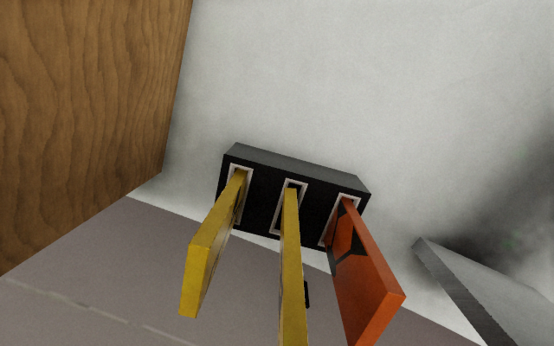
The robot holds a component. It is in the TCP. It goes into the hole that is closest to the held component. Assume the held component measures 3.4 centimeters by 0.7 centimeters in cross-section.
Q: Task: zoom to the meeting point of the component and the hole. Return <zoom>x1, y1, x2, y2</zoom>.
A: <zoom>190, 66, 470, 346</zoom>
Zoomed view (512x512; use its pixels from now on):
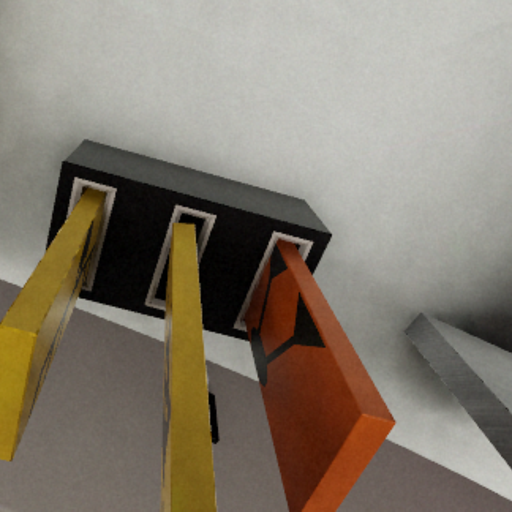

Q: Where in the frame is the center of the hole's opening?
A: (178, 262)

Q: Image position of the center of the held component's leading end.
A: (179, 264)

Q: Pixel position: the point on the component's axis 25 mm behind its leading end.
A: (180, 323)

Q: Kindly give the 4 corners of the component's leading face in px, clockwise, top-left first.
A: (172, 222), (194, 223), (185, 301), (165, 300)

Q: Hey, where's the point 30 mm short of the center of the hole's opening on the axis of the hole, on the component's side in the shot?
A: (178, 318)

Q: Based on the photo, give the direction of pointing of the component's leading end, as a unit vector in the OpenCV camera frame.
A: [0.03, -0.51, 0.86]

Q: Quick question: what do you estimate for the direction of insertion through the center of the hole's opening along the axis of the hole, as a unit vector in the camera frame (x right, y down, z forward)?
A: [0.05, -0.36, 0.93]

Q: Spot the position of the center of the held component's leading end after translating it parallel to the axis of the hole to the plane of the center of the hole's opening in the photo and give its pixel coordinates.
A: (179, 257)

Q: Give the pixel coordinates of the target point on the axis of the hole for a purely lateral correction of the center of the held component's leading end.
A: (178, 270)

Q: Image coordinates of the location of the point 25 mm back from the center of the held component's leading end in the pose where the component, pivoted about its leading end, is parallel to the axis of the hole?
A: (179, 311)

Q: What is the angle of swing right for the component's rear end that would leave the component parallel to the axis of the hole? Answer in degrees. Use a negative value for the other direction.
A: -1

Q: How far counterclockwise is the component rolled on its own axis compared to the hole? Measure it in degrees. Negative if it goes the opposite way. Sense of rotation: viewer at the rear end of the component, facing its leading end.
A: 11

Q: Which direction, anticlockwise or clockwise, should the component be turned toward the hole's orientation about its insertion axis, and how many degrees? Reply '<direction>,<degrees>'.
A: clockwise,11

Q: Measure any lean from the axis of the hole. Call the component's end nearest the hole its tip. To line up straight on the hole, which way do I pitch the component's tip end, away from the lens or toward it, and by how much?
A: Away from the lens, 10°

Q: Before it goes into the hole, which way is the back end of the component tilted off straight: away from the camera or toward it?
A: The back end is tilted 10° away from the camera.

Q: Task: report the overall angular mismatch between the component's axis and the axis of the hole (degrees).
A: 10
